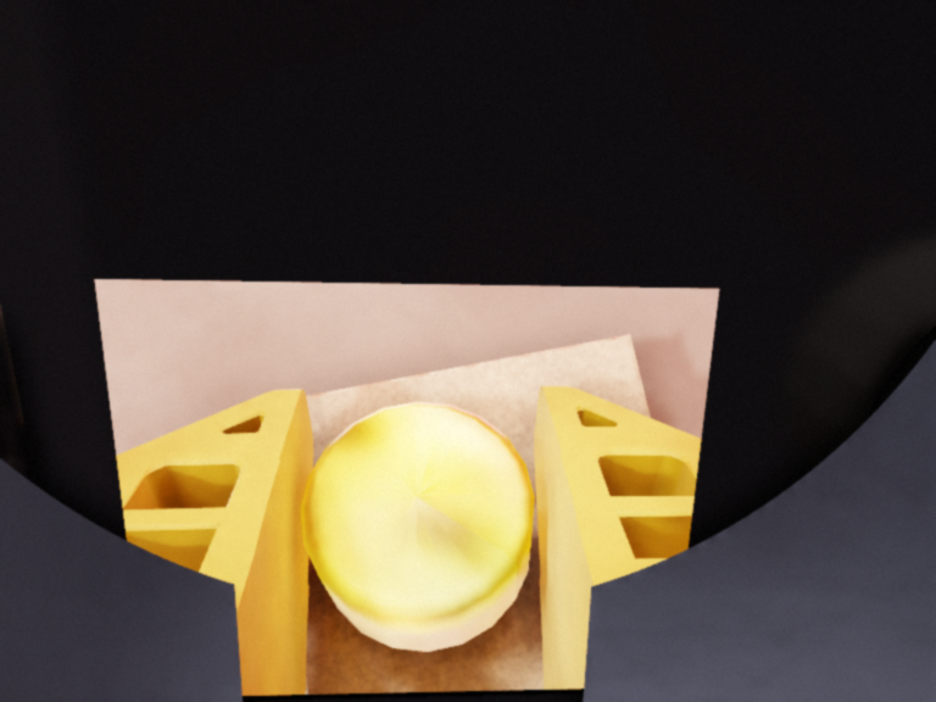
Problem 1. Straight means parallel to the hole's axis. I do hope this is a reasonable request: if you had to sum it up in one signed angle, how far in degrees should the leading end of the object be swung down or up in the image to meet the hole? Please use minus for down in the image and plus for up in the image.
+21°
